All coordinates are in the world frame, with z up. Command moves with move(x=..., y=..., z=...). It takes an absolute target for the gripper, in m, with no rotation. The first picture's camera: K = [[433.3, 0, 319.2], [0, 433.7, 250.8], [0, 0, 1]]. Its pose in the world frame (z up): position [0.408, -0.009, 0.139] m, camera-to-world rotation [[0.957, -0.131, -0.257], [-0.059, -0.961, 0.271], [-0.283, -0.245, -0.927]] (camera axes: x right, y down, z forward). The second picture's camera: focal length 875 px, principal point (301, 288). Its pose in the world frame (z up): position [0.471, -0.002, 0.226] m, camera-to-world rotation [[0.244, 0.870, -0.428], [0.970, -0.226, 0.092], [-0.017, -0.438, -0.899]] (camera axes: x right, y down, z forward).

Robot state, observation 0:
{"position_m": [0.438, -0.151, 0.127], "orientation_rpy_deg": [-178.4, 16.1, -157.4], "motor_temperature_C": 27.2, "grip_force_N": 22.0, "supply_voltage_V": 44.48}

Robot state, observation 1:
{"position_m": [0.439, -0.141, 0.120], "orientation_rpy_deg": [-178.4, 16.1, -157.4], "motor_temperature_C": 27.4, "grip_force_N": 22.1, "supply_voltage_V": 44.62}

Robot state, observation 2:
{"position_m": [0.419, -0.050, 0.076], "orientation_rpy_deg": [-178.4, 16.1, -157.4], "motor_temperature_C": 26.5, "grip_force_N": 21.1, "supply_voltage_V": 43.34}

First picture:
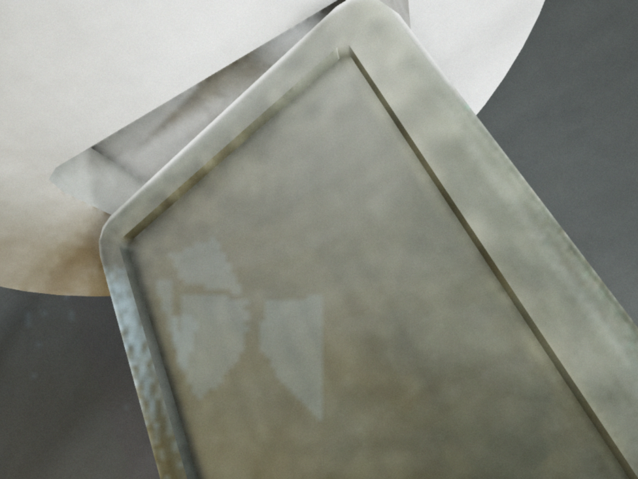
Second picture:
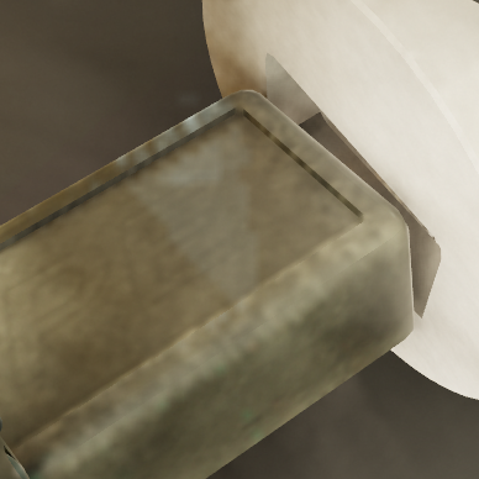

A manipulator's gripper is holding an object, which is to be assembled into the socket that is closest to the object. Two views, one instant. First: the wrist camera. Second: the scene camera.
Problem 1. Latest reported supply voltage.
43.34 V
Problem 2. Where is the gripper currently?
[0.419, -0.050, 0.076]
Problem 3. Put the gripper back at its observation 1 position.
move(x=0.439, y=-0.141, z=0.120)
